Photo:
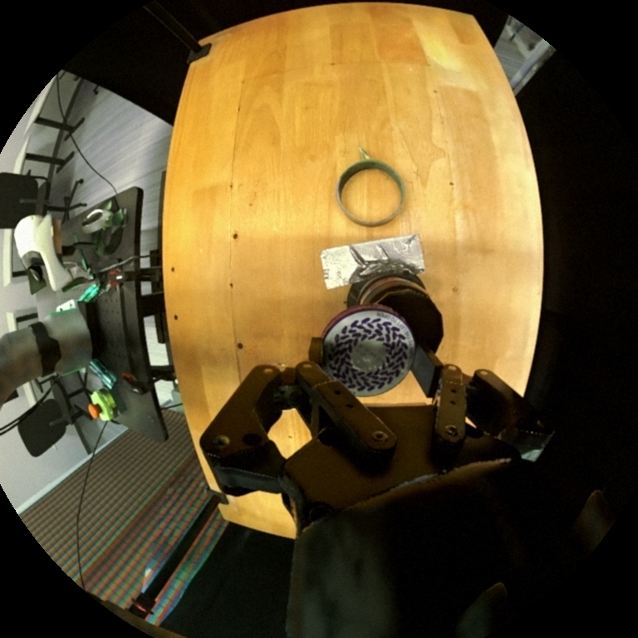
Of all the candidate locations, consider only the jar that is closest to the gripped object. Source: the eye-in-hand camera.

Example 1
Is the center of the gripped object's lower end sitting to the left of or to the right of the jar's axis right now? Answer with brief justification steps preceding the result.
Leading end at [366, 351], jar at [405, 331]
Gap along the axis ≈ 13.8 mm
Pushed straight on, it lands at [367, 345]
Its miss has a component of 40.3 px to the left
Scale that way ≈ 1.36 px/mm
Offset = 40.3 / 1.36 = 29.6 mm
=> Left
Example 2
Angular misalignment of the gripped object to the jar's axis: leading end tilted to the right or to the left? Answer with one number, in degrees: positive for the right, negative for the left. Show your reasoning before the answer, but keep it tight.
Leading end at [366, 351]
10 mm back along its center line: [369, 357]
If it were straight, that would be at [366, 356]
The difference has a component of 2.0 px to the right
At about 1.54 px/mm, that's 2.0 / 1.54 = 1.3 mm
Its back end leans asin(1.3 / 10) = 7° that way, so its leading end points to the left
=> -7
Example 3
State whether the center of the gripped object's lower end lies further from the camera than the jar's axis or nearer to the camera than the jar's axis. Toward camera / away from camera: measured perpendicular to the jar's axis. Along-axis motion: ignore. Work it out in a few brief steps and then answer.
Leading end at [366, 351], jar at [405, 331]
Gap along the axis ≈ 13.8 mm
Pushed straight on, it lands at [367, 345]
Its miss has a component of 3.0 px further from the camera
Scale that way ≈ 1.31 px/mm
Offset = 3.0 / 1.31 = 2.3 mm
=> Further
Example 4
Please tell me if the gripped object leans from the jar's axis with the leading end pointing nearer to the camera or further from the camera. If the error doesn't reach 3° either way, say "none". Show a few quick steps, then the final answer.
Leading end at [366, 351]
10 mm back along its center line: [369, 357]
If it were straight, that would be at [366, 356]
The difference has a component of 2.2 px further from the camera
At about 1.45 px/mm, that's 2.2 / 1.45 = 1.5 mm
Its back end leans asin(1.5 / 10) = 9° that way, so its leading end points nearer to the camera
=> Nearer
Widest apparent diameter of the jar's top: 81 px
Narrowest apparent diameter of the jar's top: 77 px
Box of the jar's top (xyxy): [364, 290, 443, 370]
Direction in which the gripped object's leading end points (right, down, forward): [0.02, -0.30, 0.95]
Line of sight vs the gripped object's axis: 27°
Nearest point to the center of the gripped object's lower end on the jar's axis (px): [407, 336]
